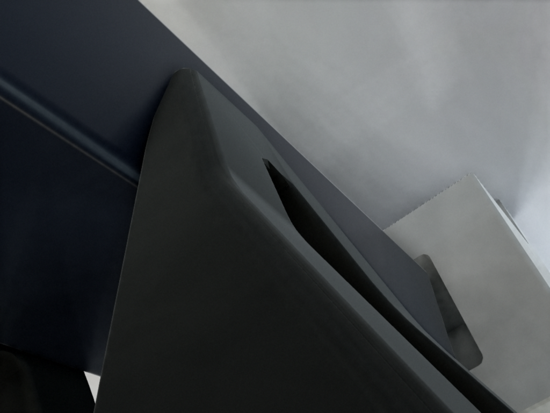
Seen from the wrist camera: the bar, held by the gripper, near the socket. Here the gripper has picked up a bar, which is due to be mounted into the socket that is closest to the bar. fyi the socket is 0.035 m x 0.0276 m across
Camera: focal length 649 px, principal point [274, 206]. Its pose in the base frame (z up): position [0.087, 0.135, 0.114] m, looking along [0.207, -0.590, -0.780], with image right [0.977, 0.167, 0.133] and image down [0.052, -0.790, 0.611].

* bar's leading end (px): [370, 359]
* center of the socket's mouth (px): [383, 344]
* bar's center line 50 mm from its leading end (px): [221, 269]
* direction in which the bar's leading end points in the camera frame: [0.55, 0.43, 0.71]
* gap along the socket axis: 5 mm

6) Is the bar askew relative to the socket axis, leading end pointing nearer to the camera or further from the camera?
further

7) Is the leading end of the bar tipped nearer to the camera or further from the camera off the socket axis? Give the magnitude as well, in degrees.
further, 2 degrees

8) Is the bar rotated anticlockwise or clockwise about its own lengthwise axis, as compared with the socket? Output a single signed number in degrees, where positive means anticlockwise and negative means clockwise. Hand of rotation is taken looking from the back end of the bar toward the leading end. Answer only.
-9

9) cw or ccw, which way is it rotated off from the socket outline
cw

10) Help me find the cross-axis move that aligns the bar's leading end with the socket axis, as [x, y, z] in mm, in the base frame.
[1.0, 2.2, -3.6]

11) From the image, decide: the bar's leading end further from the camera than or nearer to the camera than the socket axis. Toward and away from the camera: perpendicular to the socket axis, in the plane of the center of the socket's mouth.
nearer

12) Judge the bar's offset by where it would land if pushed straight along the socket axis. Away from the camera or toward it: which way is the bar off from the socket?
toward

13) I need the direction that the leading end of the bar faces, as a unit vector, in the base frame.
[0.71, -0.67, -0.22]

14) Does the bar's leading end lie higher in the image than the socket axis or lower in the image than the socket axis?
lower
